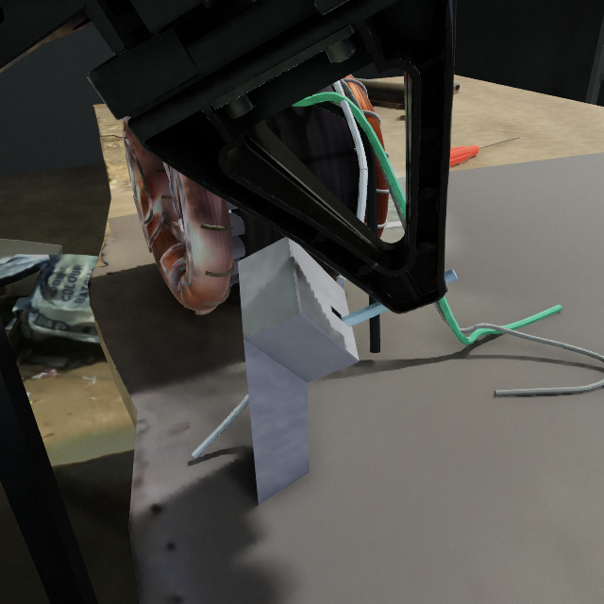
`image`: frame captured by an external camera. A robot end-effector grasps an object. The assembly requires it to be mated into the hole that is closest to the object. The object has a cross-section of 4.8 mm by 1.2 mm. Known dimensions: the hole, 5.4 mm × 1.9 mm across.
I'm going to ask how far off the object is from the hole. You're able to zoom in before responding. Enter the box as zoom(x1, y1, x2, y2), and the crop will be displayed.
zoom(290, 260, 390, 360)
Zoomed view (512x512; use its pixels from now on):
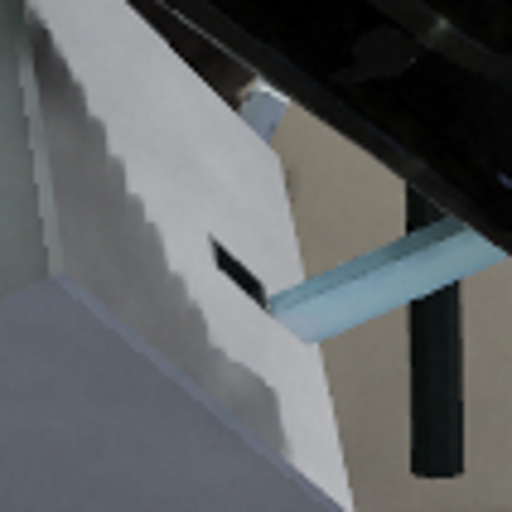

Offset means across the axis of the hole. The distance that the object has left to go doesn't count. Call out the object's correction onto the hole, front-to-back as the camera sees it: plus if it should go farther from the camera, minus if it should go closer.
+4.4 mm

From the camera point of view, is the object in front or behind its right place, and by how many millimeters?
In front, 4.4 mm
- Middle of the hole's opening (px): (240, 275)
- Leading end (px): (285, 323)
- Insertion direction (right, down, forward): [-0.85, 0.39, 0.36]
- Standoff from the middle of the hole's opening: 2.7 mm
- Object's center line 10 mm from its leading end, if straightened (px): (455, 249)
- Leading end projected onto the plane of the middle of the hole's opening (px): (241, 342)
